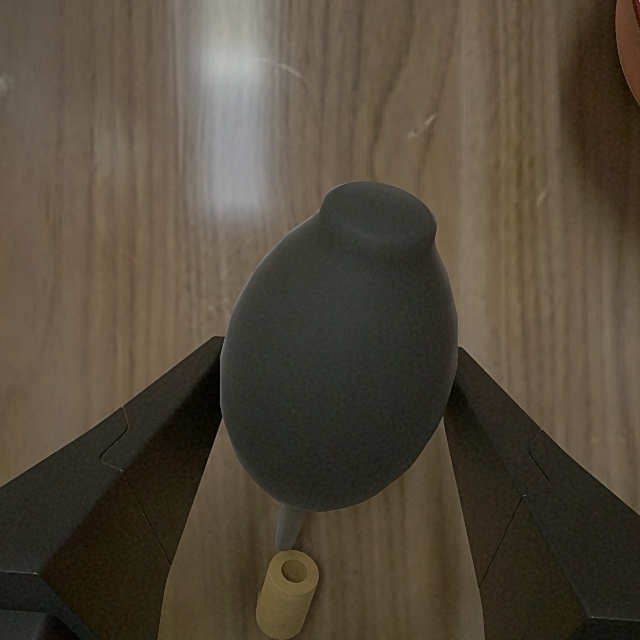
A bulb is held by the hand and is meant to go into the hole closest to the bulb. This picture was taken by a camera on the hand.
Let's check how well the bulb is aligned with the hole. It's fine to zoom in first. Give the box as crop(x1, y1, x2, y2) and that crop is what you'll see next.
crop(180, 440, 360, 620)
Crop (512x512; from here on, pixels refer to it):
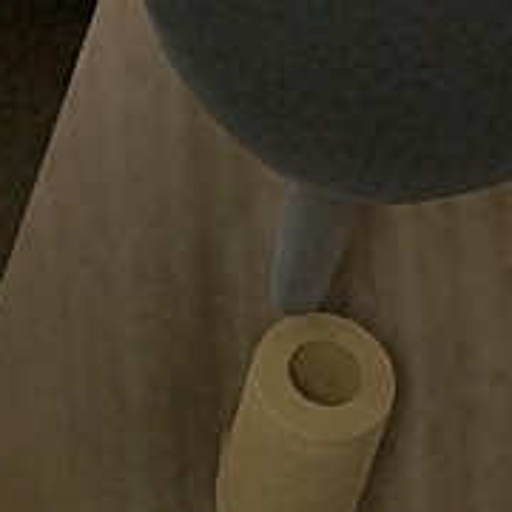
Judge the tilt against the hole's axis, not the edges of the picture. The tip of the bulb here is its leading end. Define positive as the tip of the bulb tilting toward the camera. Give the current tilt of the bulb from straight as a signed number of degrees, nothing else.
-16.2
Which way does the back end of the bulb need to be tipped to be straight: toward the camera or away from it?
The back end needs to be tipped away from the camera.
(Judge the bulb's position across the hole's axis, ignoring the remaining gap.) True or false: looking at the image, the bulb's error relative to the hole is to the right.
False
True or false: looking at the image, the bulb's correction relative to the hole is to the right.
True
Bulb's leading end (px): [296, 293]
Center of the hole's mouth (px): [325, 372]
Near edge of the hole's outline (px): [315, 404]
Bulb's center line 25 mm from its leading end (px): [324, 191]
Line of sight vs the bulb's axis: 25.8°
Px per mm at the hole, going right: 8.0
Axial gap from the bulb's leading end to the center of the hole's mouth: 12 mm
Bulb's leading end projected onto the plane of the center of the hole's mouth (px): [276, 358]
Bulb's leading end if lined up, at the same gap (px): [346, 307]
